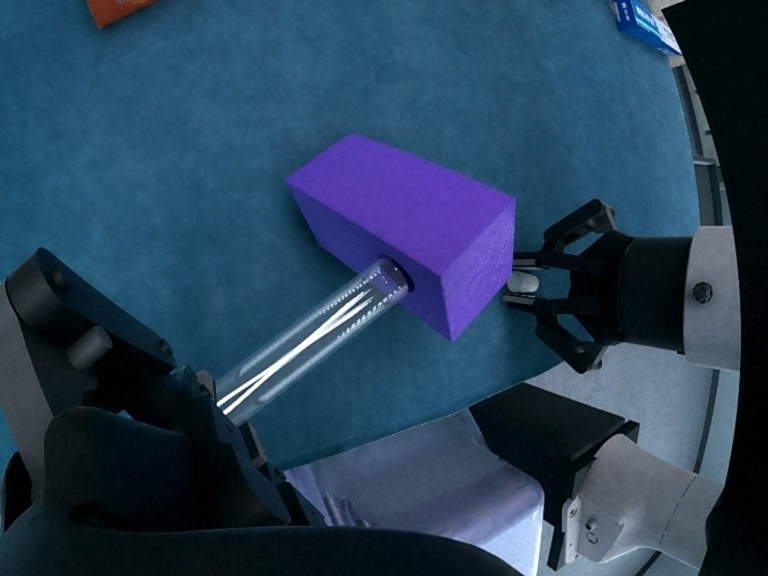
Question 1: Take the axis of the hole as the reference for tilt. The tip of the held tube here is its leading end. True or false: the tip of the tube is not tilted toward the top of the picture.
True
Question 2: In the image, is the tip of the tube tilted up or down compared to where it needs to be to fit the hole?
down
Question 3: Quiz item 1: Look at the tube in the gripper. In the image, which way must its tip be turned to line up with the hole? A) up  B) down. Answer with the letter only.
A
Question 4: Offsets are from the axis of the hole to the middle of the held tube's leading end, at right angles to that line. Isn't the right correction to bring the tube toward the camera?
No
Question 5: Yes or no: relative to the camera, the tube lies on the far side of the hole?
No
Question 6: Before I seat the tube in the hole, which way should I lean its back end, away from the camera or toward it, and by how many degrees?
Away from the camera, by 5 degrees.
